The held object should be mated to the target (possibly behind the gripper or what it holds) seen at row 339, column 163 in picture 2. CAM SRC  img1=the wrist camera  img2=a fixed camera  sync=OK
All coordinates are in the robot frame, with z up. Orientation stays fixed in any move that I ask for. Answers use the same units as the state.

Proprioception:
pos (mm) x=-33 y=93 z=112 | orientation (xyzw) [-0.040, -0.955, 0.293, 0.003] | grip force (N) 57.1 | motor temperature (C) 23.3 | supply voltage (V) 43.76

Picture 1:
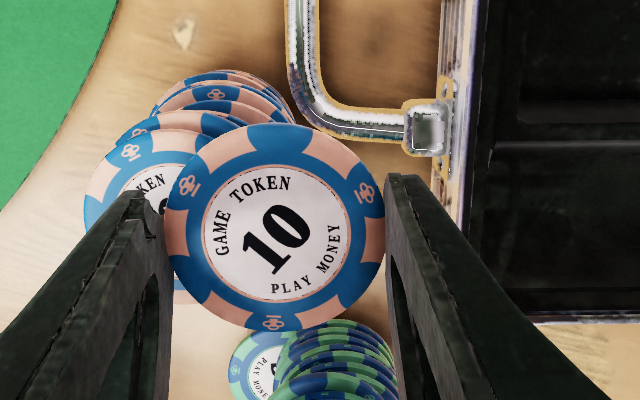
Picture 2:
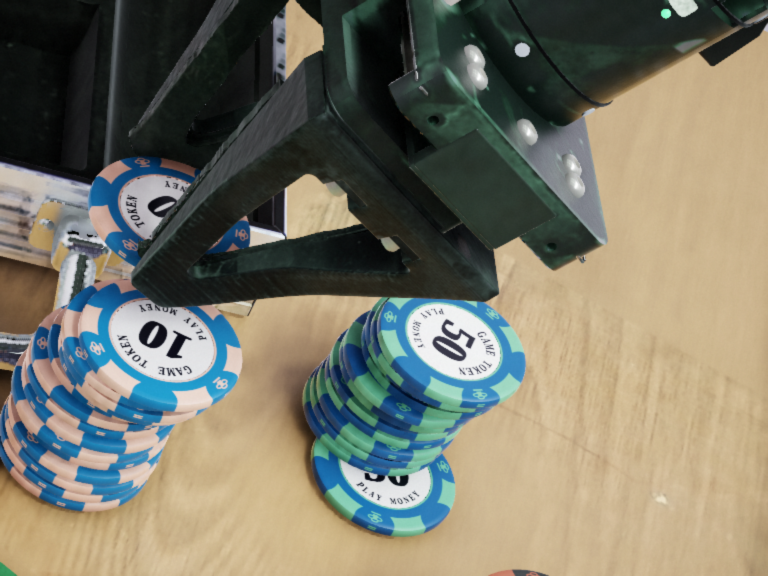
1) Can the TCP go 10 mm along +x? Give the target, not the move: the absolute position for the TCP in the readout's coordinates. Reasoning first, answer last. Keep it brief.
Now at x=-33 y=93 z=112
Move by x=10 y=0 z=0
x: -33 + 10 = -23
y: 93 + 0 = 93
z: 112 + 0 = 112
Answer: x=-23 y=93 z=112
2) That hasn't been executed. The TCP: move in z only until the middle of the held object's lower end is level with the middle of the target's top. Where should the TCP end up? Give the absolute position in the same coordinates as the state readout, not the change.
x=-33 y=93 z=97
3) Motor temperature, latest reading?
23.3 C
